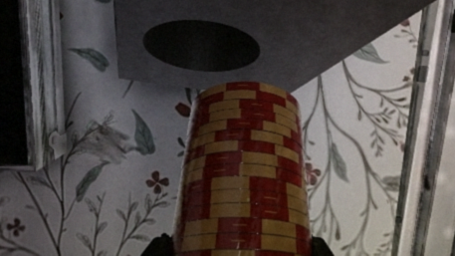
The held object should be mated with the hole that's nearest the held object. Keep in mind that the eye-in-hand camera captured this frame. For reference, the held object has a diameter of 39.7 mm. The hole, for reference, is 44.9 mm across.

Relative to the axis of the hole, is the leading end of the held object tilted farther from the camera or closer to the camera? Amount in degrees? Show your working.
If it were straight, the held object would be seen about 75° from end-on
It's seen about 59° from end-on
Its back end leans 75 - 59 = 16° closer to the camera, so its leading end points farther from the camera
So: 16 degrees farther
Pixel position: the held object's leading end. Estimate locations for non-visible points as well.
(246, 113)
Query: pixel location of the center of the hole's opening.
(203, 50)
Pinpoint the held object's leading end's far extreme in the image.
(241, 137)
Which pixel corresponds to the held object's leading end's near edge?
(252, 81)
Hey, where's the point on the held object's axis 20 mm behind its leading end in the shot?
(244, 166)
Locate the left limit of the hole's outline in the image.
(144, 46)
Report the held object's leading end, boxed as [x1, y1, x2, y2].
[191, 81, 300, 137]
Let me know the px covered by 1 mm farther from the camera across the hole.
1.1
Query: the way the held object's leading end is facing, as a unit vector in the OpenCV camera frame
[0.01, -0.80, 0.60]
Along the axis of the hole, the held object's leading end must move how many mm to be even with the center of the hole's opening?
25.0 mm
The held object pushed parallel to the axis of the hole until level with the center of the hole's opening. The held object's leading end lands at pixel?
(248, 51)
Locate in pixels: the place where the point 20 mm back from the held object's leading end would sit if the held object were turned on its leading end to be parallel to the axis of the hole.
(244, 169)
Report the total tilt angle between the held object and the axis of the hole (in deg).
16
